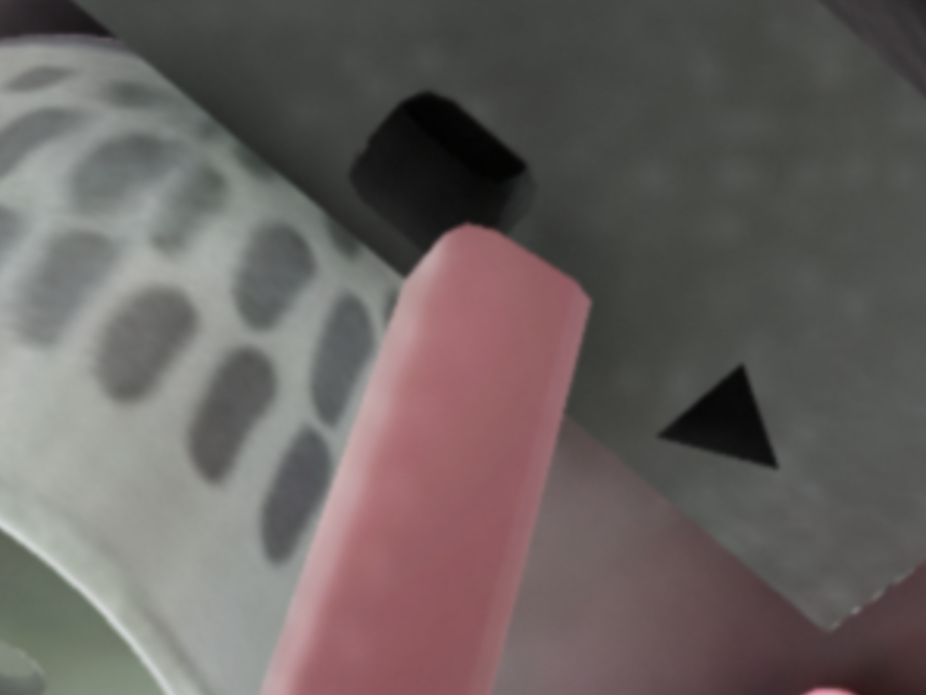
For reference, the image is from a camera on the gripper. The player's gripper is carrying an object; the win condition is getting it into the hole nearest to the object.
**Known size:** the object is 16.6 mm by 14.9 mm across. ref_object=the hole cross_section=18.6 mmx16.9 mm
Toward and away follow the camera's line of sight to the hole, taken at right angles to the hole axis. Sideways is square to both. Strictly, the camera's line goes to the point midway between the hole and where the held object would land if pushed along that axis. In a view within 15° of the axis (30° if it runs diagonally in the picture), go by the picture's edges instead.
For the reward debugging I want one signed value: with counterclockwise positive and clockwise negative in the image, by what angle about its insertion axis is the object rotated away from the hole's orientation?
5°
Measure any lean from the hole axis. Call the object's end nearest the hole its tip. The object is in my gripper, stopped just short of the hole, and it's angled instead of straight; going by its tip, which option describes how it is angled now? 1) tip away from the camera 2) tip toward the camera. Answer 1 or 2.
2
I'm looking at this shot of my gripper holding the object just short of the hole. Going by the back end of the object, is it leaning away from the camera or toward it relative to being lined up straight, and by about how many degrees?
Away from the camera, 9°
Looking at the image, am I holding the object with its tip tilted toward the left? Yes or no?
Yes
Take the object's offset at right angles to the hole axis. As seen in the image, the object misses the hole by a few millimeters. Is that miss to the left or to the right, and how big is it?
To the right, 10.5 mm
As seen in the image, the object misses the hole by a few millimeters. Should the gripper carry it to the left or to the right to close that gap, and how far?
To the left, 10.5 mm
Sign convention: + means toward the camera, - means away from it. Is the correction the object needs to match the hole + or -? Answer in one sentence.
The correction is -.
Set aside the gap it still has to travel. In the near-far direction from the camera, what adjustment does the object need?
Move it farther from the camera.
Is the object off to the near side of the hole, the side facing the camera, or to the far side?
near
